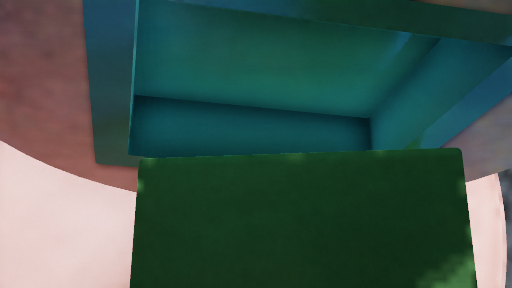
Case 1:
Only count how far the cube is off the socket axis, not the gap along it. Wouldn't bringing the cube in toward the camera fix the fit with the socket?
Yes

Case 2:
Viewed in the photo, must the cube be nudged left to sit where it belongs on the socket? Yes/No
Yes

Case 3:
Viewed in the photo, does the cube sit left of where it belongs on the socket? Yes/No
No

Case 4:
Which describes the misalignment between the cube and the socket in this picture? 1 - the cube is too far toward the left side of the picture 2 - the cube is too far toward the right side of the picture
2

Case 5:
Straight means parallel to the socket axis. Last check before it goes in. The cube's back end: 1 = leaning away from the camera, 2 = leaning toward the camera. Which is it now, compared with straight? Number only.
1

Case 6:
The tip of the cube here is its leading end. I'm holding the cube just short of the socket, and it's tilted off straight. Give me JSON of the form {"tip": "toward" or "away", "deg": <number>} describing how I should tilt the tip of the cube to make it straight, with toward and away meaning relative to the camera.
{"tip": "away", "deg": 4}

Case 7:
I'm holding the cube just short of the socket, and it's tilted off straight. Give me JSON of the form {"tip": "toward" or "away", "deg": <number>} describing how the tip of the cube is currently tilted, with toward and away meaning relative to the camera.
{"tip": "toward", "deg": 4}
